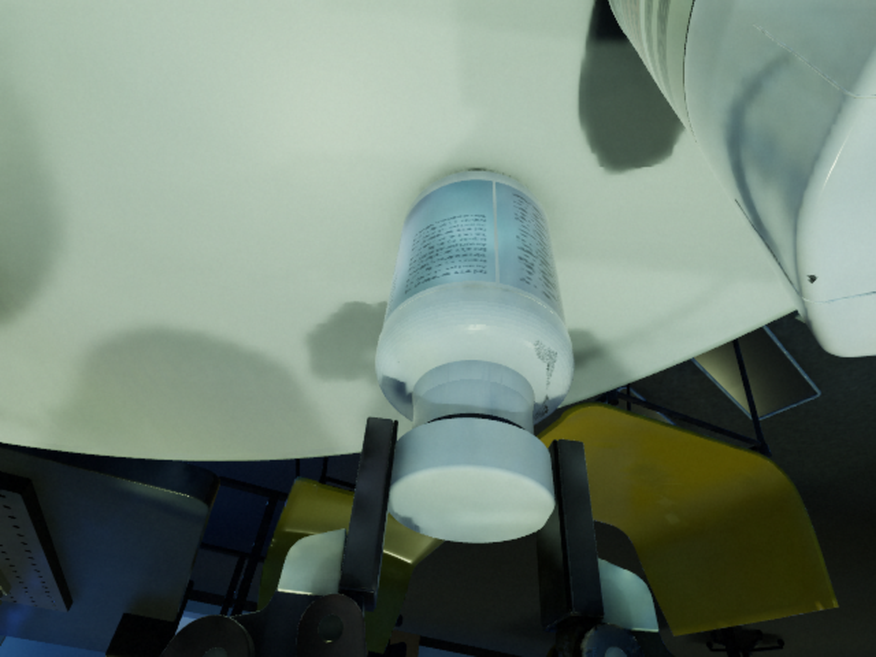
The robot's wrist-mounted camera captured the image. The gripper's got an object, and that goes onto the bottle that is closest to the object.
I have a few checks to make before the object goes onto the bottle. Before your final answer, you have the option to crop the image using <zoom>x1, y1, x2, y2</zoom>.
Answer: <zoom>350, 320, 560, 530</zoom>
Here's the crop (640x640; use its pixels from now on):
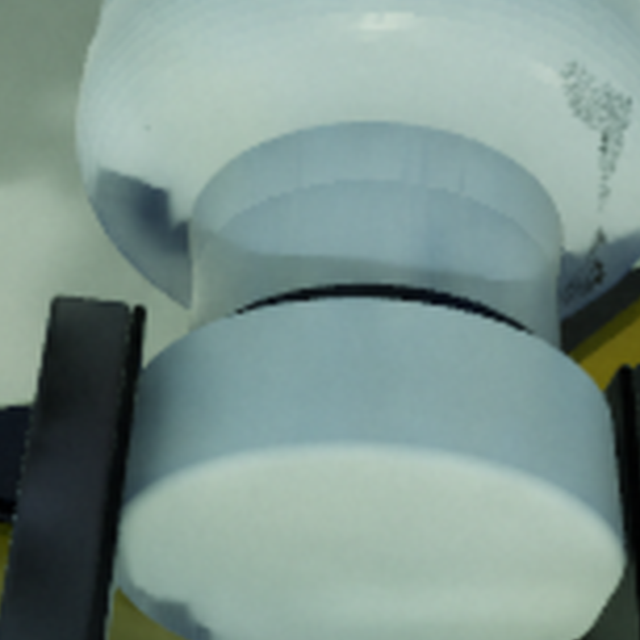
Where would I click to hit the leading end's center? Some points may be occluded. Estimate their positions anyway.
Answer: (366, 436)
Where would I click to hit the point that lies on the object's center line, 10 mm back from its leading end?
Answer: (363, 553)
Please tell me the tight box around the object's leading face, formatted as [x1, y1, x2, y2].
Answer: [125, 299, 612, 545]
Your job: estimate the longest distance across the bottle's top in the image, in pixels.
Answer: 380 px
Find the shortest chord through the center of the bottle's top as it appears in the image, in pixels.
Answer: 199 px
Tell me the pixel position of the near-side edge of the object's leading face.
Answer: (367, 298)
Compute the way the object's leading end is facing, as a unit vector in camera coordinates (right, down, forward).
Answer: [0.06, -0.71, 0.70]
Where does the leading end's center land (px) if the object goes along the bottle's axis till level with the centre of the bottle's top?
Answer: (366, 406)
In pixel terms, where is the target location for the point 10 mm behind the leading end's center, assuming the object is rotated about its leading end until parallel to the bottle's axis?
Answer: (364, 553)
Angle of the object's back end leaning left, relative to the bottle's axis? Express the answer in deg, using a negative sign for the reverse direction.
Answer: 0
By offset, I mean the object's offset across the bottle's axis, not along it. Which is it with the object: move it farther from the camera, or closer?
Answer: Move it closer to the camera, 2.1 mm.
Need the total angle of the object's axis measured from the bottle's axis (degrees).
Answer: 0°
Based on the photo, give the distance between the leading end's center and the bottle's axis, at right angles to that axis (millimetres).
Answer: 2.2 mm
